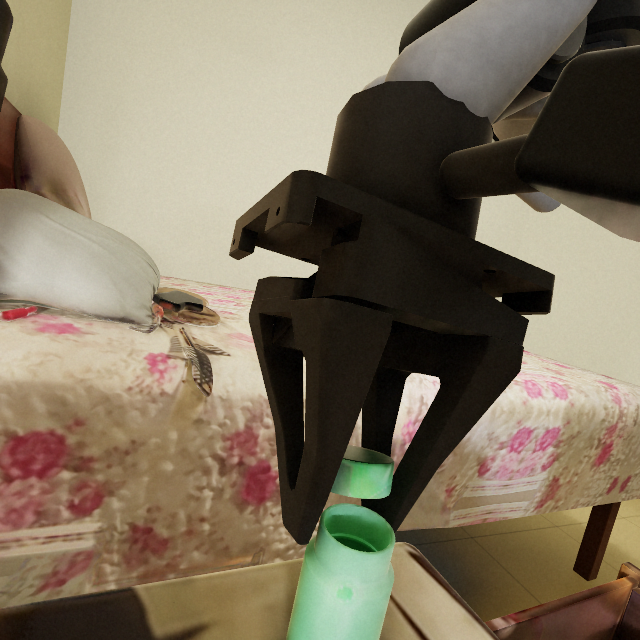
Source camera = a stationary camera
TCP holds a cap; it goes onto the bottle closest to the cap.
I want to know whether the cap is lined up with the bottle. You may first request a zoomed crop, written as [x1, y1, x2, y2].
[250, 430, 430, 610]
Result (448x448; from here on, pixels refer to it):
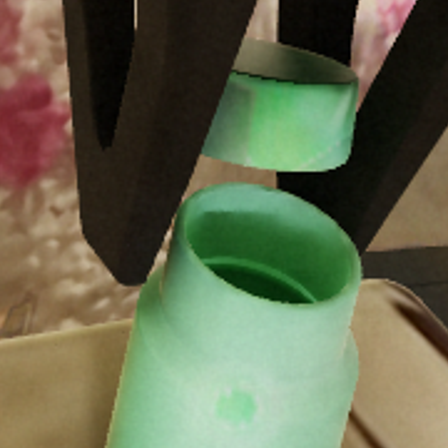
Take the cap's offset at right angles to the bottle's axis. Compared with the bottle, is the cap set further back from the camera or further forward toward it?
Further back
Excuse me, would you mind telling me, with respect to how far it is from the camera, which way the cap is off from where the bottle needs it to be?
Too far from the camera
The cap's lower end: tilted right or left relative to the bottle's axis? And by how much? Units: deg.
Right, 5°
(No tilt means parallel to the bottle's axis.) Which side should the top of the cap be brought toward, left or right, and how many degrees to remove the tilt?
Right, 5°
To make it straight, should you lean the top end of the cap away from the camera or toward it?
toward
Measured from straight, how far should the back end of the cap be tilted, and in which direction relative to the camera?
15°, toward the camera
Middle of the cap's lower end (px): (242, 135)
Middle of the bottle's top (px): (268, 239)
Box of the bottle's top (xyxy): [174, 179, 363, 310]
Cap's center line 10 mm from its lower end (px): (253, 61)
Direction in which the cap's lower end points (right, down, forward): [-0.17, 0.98, -0.14]
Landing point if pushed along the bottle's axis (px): (229, 189)
